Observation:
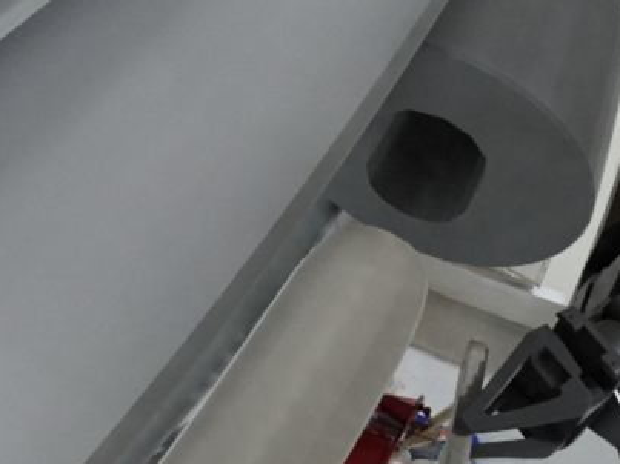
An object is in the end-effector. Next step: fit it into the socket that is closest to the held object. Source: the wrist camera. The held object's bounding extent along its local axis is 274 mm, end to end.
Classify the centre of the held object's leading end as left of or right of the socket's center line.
right
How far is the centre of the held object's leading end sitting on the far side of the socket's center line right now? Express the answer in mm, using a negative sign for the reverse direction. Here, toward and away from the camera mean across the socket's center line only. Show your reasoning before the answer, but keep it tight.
Leading end at (385, 251), socket at (421, 172)
Gap along the axis ≈ 14.7 mm
Pushed straight in, it lands at (430, 165)
Its miss has a component of 10.4 px towards the camera
Scale that way ≈ 3.84 px/mm
Offset = 10.4 / 3.84 = 2.7 mm
=> -2.7
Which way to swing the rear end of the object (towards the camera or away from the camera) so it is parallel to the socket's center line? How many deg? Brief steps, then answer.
If it were straight, the object would be seen about 66° from end-on
It's seen about 68° from end-on
Its rear end leans 68 - 66 = 2° away from the camera, so its leading end points towards the camera
=> towards, 2°
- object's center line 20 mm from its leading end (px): (305, 387)
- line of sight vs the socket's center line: 58°
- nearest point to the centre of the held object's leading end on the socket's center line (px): (377, 256)
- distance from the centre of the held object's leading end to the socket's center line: 2.8 mm
